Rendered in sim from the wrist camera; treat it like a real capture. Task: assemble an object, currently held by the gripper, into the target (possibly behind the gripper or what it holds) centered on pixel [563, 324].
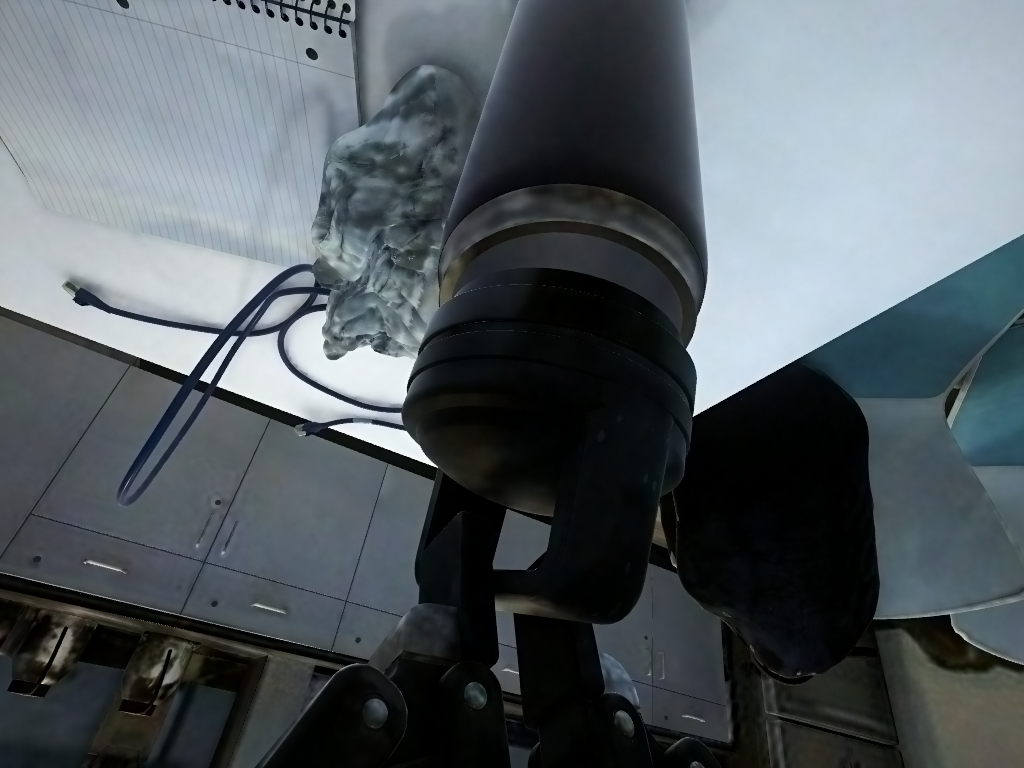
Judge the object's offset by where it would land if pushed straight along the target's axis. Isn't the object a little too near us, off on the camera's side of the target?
Yes
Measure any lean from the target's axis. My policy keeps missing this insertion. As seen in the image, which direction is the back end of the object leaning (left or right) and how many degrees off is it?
Left, 5 degrees
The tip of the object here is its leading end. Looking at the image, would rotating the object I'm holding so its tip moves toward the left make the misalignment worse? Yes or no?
No
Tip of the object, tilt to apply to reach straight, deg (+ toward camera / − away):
-9°
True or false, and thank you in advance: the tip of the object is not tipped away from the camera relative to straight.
True
